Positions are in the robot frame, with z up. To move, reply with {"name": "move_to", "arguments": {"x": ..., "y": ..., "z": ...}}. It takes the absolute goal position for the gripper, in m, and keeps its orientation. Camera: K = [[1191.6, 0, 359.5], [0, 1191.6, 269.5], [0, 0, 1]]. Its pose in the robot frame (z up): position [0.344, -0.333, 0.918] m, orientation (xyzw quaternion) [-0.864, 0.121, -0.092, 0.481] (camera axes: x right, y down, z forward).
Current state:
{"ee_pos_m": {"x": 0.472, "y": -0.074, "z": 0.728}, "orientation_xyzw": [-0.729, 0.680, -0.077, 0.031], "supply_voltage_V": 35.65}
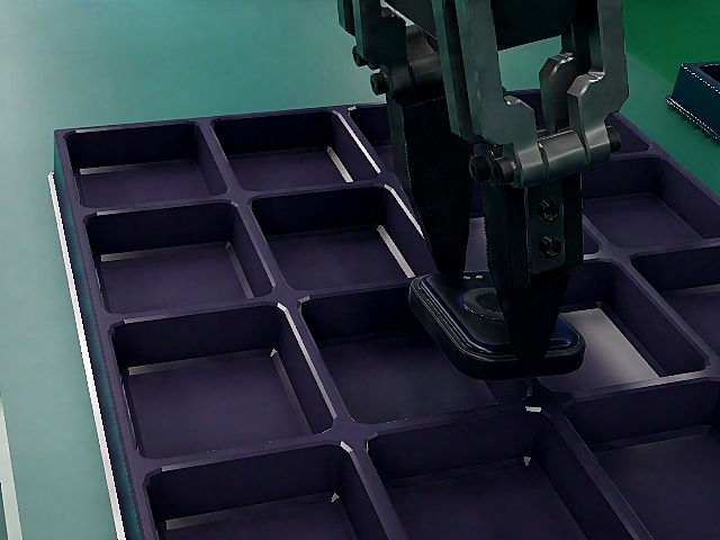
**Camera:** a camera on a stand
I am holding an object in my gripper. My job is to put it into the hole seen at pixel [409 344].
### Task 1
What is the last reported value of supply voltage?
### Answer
35.65 V

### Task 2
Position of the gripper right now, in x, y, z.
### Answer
{"x": 0.472, "y": -0.074, "z": 0.728}

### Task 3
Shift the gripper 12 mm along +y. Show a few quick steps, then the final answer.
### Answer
Now at {"x": 0.472, "y": -0.074, "z": 0.728}
Move by {"x": 0.000, "y": 0.012, "z": 0.000}
x: 0.472 + 0.000 = 0.472
y: -0.074 + 0.012 = -0.062
z: 0.728 + 0.000 = 0.728
Answer: {"name": "move_to", "arguments": {"x": 0.472, "y": -0.062, "z": 0.728}}
